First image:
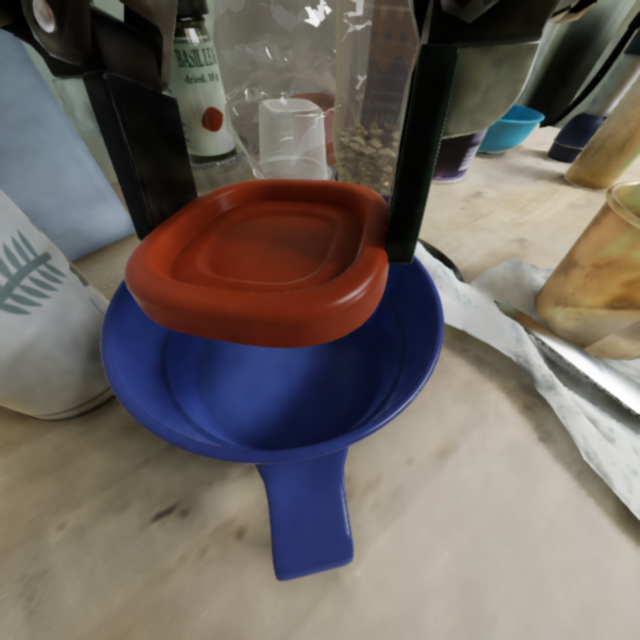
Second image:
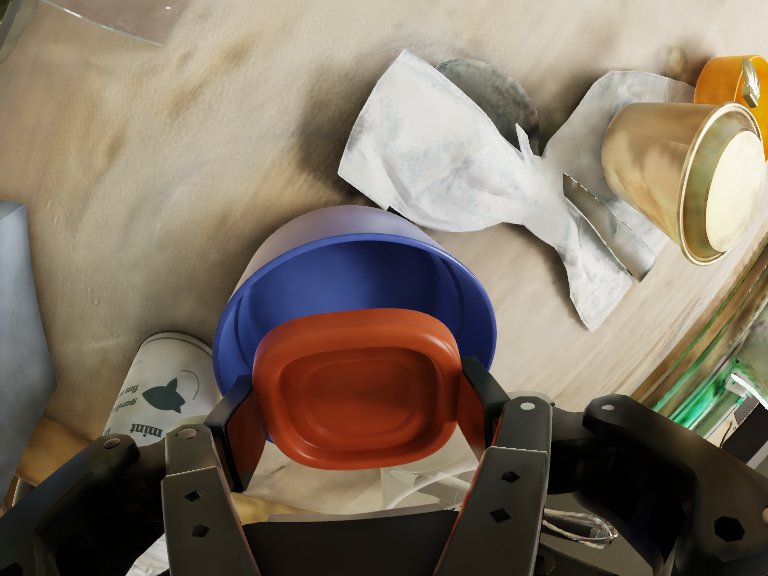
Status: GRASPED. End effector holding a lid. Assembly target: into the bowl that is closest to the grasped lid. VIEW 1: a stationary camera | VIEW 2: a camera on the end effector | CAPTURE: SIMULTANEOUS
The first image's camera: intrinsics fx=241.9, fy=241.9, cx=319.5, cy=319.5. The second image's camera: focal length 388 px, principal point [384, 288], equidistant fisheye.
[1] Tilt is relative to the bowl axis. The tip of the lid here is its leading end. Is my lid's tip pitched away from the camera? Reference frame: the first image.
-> No.

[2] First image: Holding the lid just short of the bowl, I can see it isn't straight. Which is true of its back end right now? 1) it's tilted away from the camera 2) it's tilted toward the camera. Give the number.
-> 1

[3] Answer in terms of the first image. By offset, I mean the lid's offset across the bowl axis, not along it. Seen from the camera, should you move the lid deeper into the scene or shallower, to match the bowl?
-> Shallower

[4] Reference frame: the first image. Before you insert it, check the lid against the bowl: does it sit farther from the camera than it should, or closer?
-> Farther

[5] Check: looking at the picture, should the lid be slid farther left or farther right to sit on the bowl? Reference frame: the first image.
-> Farther right

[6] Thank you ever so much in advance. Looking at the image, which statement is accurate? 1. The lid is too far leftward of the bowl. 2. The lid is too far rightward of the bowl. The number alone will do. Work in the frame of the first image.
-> 1

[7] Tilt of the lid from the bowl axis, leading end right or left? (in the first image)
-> Right

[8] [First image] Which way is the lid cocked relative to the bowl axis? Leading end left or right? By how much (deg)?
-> 5 degrees right
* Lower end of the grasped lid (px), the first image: [274, 252]
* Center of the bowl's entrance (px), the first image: [282, 282]
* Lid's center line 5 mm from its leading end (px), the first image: [271, 237]
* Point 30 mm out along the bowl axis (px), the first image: [272, 189]
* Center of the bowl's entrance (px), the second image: [360, 372]
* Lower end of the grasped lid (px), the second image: [359, 394]
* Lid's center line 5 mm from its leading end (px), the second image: [360, 404]
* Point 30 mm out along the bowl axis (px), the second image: [374, 437]
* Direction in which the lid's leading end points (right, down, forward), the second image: [-0.08, -0.49, 0.87]
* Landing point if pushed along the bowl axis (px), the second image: [355, 372]
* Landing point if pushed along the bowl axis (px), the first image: [278, 280]
